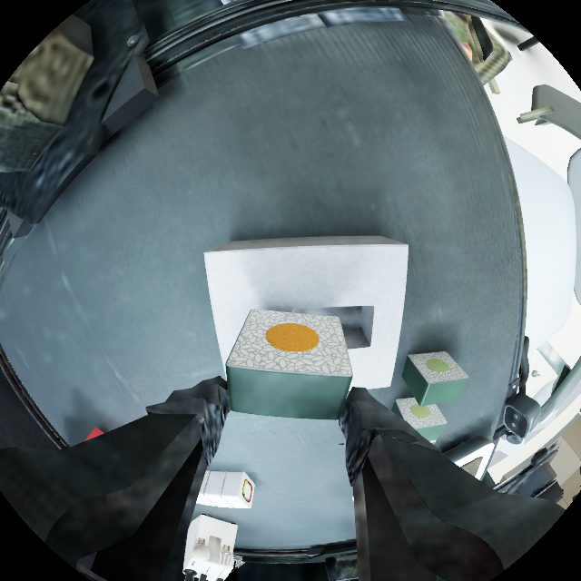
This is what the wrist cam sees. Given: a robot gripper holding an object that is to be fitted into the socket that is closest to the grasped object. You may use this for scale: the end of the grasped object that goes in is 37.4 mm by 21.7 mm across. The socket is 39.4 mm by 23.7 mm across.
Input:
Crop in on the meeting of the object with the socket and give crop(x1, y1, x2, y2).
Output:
crop(100, 210, 390, 500)
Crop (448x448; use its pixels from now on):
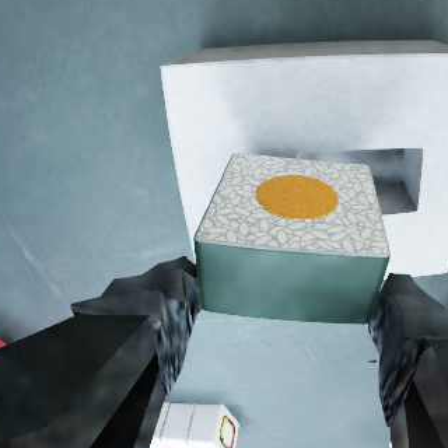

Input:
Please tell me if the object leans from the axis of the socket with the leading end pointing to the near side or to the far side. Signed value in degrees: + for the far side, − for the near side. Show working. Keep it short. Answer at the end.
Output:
Leading end at (297, 190)
30 mm back along its center line: (292, 264)
If it were straight, that would be at (295, 257)
The difference has a component of 6.8 px to the far side
At about 3.65 px/mm, that's 6.8 / 3.65 = 1.9 mm
Its rear end leans asin(1.9 / 30) = 4° that way, so its leading end points to the near side
Final answer: -4

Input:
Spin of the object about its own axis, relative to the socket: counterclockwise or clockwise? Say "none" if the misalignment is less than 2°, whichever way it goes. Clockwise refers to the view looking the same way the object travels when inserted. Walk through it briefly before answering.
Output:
Across its leading end, its midline runs from (232, 184) to (363, 196)
Matched to the socket, that would run from (233, 191) to (364, 188)
So it's rolled about 7° clockwise
Final answer: Clockwise

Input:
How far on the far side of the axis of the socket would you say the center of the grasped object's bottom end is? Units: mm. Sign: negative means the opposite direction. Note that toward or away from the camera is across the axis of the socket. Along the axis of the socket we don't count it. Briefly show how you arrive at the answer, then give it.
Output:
Leading end at (297, 190), socket at (360, 184)
Gap along the axis ≈ 11.2 mm
Pushed straight in, it lands at (298, 173)
Its miss has a component of 19.5 px to the near side
Scale that way ≈ 2.88 px/mm
Offset = 19.5 / 2.88 = 6.8 mm
Final answer: -6.8

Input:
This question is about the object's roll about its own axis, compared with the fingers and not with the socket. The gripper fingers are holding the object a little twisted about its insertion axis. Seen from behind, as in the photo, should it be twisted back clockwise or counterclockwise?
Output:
Clockwise

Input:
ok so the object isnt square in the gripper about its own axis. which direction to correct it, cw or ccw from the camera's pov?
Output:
cw

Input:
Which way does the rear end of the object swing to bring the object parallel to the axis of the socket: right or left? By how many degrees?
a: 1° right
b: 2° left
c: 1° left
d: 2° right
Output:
d

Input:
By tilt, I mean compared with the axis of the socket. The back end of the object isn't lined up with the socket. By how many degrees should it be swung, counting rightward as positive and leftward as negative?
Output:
+2°

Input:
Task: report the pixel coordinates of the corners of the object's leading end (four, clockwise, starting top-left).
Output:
(232, 151), (369, 163), (357, 225), (232, 214)

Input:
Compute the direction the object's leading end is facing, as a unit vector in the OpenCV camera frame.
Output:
[0.05, -0.37, 0.93]

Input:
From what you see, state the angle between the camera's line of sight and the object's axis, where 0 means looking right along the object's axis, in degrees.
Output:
32°
